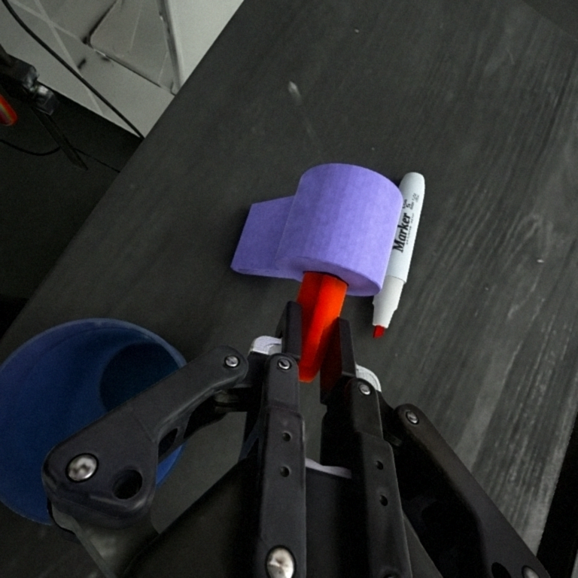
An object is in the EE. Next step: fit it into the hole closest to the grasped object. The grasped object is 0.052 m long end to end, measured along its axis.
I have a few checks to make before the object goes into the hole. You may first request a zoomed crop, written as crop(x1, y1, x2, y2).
crop(240, 240, 400, 400)
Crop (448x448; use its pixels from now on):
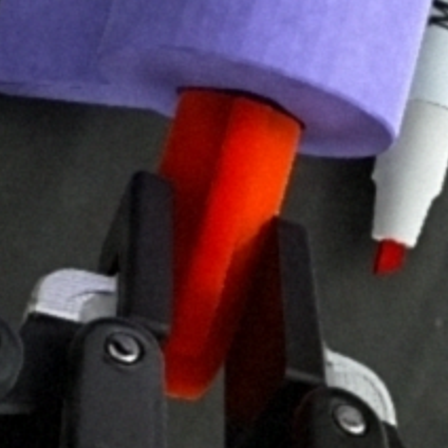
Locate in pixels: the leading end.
[241, 109]
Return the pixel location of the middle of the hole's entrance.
[241, 108]
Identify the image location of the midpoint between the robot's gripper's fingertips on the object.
[204, 236]
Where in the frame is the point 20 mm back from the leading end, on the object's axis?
[212, 214]
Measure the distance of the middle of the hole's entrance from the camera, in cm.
16.6 cm
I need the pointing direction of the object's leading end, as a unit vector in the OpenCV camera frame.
[0.29, -0.93, 0.22]
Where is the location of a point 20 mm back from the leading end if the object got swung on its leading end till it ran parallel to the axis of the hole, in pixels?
[211, 214]
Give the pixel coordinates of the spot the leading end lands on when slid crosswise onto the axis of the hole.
[240, 111]
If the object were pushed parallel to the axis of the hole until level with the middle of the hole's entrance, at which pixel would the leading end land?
[242, 106]
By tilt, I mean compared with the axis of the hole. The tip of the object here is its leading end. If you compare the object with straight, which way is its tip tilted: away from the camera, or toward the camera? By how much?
Away from the camera, 2 degrees
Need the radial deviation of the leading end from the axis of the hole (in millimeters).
1.8
